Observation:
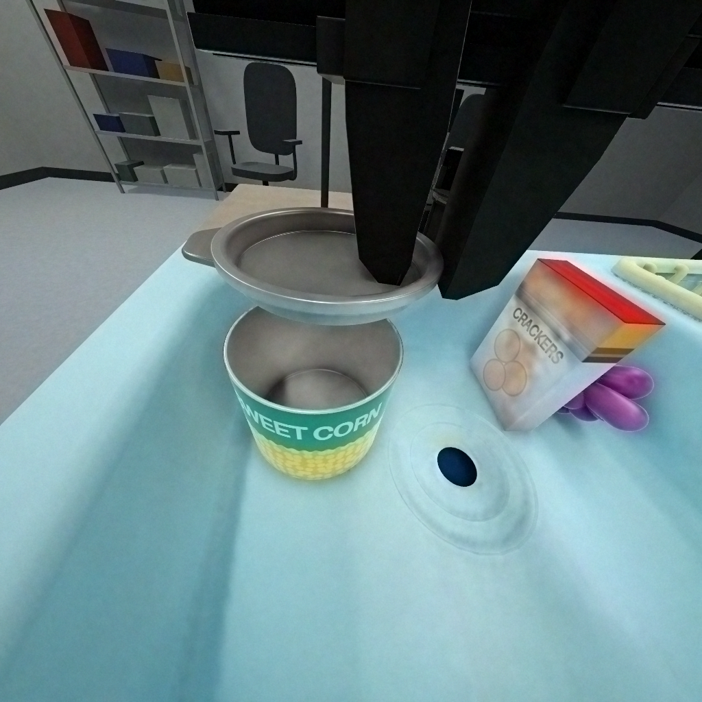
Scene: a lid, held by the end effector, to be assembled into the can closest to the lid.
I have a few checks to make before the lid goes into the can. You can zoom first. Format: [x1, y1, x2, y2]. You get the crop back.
[210, 200, 500, 490]
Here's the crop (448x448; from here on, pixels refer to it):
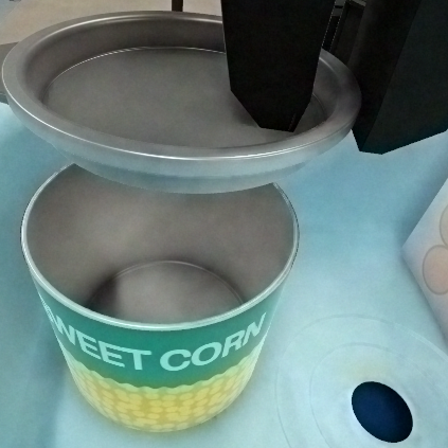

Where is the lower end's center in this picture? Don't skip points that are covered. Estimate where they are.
(188, 107)

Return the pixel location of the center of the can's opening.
(167, 210)

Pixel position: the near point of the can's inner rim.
(161, 324)

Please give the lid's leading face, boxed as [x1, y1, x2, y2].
[40, 55, 325, 195]

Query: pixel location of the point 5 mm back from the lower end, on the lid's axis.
(189, 82)

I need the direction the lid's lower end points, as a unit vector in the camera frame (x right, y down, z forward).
[-0.09, 0.70, 0.71]

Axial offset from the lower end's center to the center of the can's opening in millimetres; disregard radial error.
21.2 mm

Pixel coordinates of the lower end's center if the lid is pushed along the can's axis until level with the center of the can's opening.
(184, 191)

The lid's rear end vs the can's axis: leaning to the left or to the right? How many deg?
1 degree left

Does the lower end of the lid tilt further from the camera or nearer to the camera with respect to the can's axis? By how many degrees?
1 degree further

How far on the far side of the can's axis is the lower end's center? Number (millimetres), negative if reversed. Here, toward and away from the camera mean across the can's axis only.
7.1
